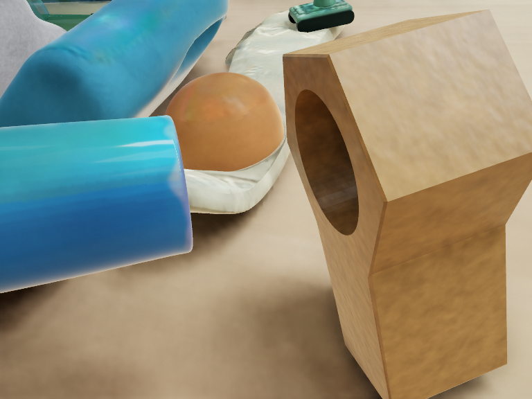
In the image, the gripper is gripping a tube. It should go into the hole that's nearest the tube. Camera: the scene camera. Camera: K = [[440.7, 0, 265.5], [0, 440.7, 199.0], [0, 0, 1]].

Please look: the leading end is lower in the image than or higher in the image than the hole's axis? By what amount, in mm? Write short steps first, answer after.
Leading end at (181, 184), hole at (323, 164)
Gap along the axis ≈ 45.2 mm
Pushed straight in, it lands at (313, 142)
Its miss has a component of 23.2 px up in the image
Scale that way ≈ 3.05 px/mm
Offset = 23.2 / 3.05 = 7.6 mm
Answer: higher, 7.6 mm
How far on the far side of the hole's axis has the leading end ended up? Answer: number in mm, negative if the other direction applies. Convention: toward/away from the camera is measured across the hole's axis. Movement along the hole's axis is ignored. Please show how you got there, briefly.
Leading end at (181, 184), hole at (323, 164)
Gap along the axis ≈ 45.2 mm
Pushed straight in, it lands at (313, 142)
Its miss has a component of 2.7 px away from the camera
Scale that way ≈ 0.91 px/mm
Offset = 2.7 / 0.91 = 3.0 mm
Answer: 3.0
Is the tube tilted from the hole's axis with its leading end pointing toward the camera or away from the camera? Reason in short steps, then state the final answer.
If it were straight, the tube would be seen about 91° from end-on
It's seen about 86° from end-on
Its rear end leans 91 - 86 = 5° toward the camera, so its leading end points away from the camera
Answer: away
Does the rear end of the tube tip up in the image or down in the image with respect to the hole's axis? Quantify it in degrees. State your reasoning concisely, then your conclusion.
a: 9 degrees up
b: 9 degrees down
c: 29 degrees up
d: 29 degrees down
Leading end at (181, 184)
30 mm back along its center line: (81, 198)
If it were straight, that would be at (86, 213)
The difference has a component of 15.7 px up in the image
At about 3.33 px/mm, that's 15.7 / 3.33 = 4.7 mm
Its rear end leans asin(4.7 / 30) = 9° that way, so its leading end points down in the image
Answer: a
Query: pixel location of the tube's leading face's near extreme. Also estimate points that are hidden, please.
(186, 181)
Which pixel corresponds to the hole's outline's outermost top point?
(300, 91)
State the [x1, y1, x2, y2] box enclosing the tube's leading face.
[170, 114, 193, 251]
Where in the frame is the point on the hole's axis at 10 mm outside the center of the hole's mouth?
(294, 173)
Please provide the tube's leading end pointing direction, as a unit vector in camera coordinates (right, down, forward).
[0.96, -0.15, 0.24]
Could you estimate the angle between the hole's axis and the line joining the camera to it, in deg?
73 degrees
